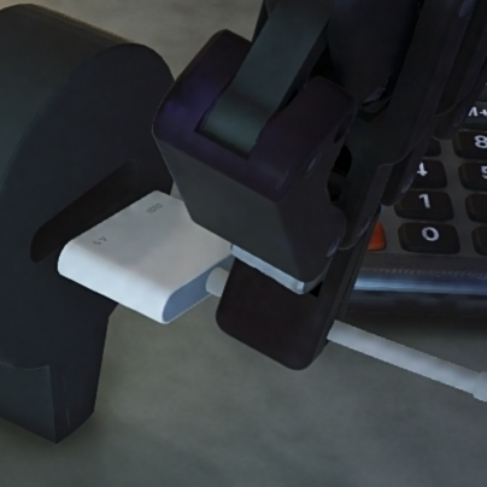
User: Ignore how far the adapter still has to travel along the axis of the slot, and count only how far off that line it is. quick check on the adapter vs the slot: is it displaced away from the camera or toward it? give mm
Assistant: away from the camera, 1 mm

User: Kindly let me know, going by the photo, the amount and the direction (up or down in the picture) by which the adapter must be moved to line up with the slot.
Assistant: Up, 2 mm

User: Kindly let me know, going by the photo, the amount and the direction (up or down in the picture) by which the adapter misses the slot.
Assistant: Down, 2 mm

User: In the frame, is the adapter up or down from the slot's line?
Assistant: It's down from the line in the frame.

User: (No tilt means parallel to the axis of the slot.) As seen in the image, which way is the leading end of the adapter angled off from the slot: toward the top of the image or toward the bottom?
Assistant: top

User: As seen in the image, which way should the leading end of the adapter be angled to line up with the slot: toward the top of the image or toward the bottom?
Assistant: bottom

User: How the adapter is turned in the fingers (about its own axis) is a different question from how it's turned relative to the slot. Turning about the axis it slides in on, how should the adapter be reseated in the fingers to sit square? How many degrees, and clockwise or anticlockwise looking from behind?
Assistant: 8 degrees anticlockwise

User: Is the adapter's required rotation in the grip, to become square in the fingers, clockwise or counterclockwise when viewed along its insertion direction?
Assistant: Counterclockwise

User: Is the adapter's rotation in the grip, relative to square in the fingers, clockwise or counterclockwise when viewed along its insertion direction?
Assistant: Clockwise

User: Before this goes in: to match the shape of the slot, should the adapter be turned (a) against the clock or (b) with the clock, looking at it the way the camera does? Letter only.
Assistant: a
